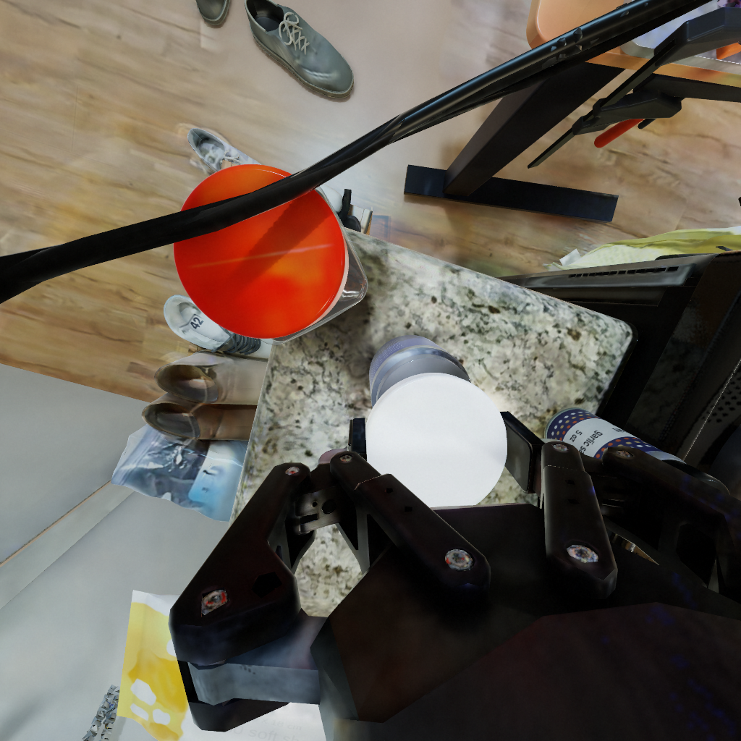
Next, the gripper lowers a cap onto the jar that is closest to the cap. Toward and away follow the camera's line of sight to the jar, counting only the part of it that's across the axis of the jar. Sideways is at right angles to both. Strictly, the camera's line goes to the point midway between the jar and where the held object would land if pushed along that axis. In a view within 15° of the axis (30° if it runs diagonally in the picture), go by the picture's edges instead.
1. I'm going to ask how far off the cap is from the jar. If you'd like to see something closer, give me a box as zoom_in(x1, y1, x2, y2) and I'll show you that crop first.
zoom_in(320, 290, 540, 510)
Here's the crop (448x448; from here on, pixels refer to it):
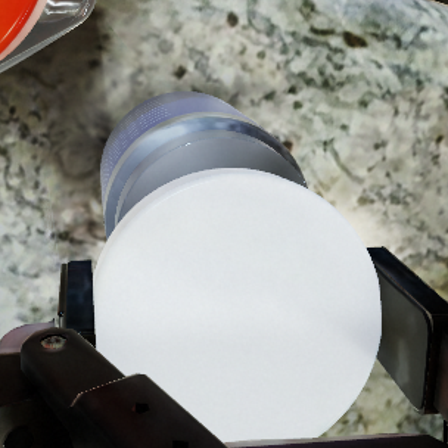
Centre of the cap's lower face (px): (227, 306)
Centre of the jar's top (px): (216, 236)
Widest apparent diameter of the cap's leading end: 279 px
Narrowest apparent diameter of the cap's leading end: 271 px
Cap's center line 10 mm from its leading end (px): (236, 318)
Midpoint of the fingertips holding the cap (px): (218, 283)
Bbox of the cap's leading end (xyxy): [89, 168, 365, 442]
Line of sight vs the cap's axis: 18 degrees
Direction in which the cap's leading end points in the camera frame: [-0.01, -0.05, 1.00]
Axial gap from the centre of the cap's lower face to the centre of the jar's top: 36 mm
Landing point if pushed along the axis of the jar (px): (200, 251)
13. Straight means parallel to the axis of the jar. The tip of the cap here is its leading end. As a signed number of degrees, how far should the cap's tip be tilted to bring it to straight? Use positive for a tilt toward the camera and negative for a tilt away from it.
+10°
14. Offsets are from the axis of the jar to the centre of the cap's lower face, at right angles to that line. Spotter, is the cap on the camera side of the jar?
No
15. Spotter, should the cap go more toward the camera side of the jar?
Yes
